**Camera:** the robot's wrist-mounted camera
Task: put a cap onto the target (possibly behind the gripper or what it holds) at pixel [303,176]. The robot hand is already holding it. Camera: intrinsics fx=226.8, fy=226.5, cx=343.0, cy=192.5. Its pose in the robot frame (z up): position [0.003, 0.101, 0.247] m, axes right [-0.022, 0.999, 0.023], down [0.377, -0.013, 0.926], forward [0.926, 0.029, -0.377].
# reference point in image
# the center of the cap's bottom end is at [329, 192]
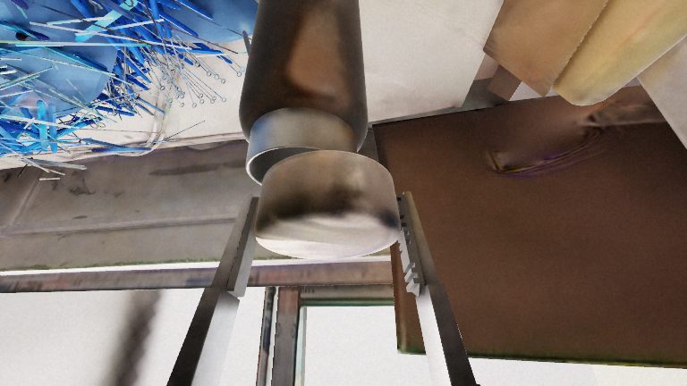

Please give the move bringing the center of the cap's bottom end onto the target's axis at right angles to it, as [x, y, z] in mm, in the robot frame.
[-1.2, -13.6, 0.0]
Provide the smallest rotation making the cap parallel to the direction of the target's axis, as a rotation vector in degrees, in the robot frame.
[1, 8, 0]
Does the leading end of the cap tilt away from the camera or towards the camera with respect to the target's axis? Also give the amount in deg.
away, 8.4°
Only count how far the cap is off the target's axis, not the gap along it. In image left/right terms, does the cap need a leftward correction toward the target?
Yes
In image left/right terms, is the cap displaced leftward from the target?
No
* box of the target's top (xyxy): [244, 145, 357, 196]
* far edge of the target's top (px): [305, 196]
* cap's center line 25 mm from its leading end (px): [329, 237]
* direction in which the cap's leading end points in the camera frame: [-0.04, -0.86, 0.51]
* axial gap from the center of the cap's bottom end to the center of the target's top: 9.4 mm
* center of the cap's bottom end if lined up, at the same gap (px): [303, 192]
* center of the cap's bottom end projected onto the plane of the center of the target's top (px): [329, 177]
